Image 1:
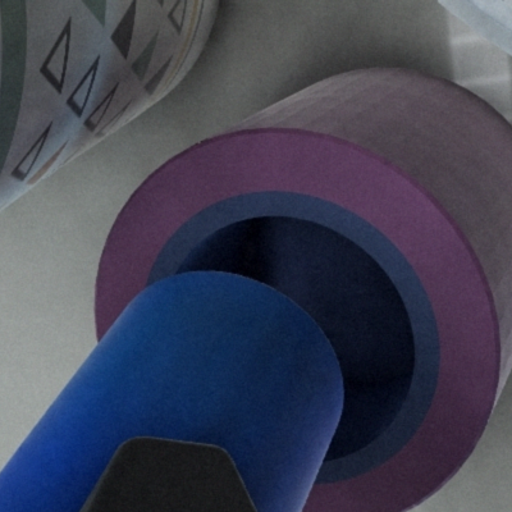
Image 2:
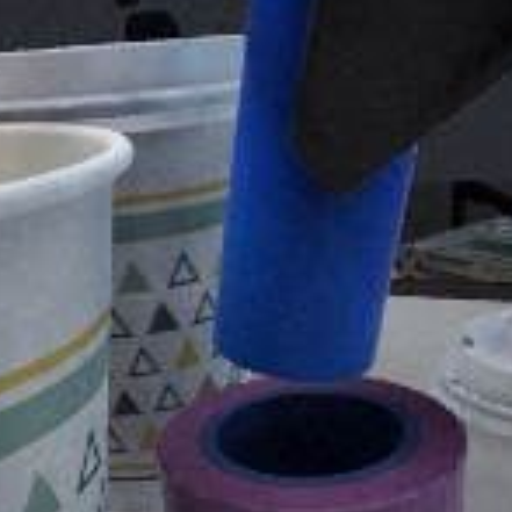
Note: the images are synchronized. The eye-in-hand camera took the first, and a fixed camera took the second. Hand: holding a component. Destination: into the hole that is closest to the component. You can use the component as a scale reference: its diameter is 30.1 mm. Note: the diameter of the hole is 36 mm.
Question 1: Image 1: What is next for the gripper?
Tilt the component's back end 3 deg to the left and 10 deg toward the top of the picture, pivoting on its leading end. Then slide it straight in.
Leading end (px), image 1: (226, 376)
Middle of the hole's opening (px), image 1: (284, 344)
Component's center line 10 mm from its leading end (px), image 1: (201, 421)
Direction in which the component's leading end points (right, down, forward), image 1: [0.27, -0.55, 0.79]
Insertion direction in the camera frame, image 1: [0.34, -0.38, 0.86]
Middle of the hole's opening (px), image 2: (308, 431)
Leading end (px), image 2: (292, 348)
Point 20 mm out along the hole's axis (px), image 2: (305, 331)
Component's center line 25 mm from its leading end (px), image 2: (314, 213)
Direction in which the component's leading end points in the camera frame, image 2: [-0.11, 0.90, 0.41]
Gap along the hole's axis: 17.2 mm
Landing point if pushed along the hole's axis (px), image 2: (296, 433)
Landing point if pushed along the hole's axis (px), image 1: (271, 331)
